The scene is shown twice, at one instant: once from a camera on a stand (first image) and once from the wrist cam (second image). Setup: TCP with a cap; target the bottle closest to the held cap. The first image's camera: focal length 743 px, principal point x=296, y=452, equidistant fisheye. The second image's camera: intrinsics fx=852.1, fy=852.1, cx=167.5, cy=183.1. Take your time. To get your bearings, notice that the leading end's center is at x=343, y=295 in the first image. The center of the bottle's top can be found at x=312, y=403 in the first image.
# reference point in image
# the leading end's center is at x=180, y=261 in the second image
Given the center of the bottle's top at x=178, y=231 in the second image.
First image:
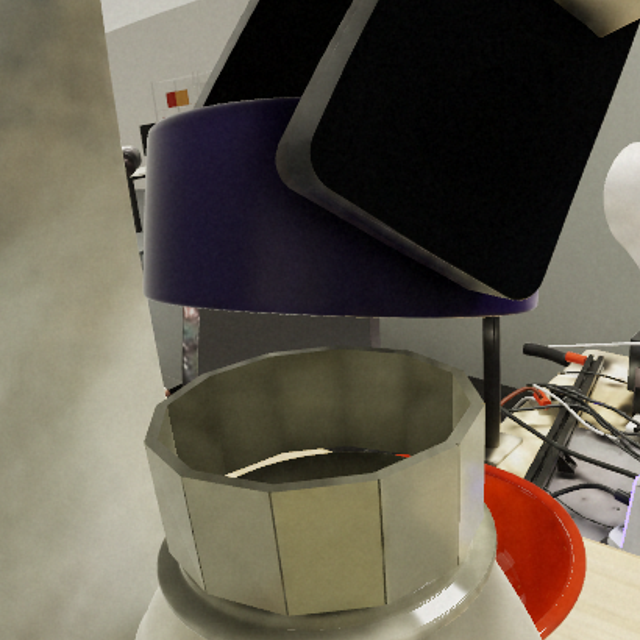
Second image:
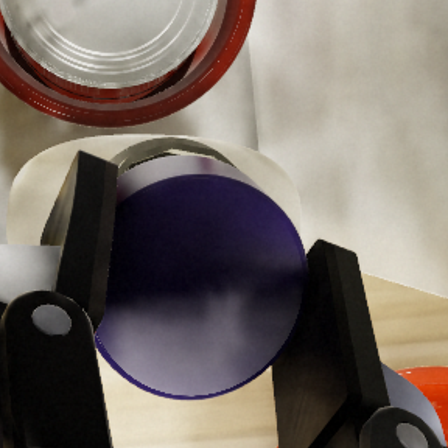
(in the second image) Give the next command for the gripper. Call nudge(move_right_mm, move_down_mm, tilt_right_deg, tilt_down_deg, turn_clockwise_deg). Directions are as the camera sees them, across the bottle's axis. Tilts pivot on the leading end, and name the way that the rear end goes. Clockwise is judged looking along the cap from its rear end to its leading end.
nudge(0.8, -5.3, -3, -12, 0)
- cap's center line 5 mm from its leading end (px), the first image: x=344, y=248
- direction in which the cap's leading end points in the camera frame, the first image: [-0.01, 0.95, 0.30]
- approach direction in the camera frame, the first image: [0.11, 0.88, 0.46]
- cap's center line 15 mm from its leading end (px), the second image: x=195, y=286
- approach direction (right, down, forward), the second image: [-0.10, 0.01, 0.99]
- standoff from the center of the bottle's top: 10.6 mm
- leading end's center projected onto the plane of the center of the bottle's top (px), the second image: x=174, y=257
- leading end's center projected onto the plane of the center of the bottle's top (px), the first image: x=352, y=388
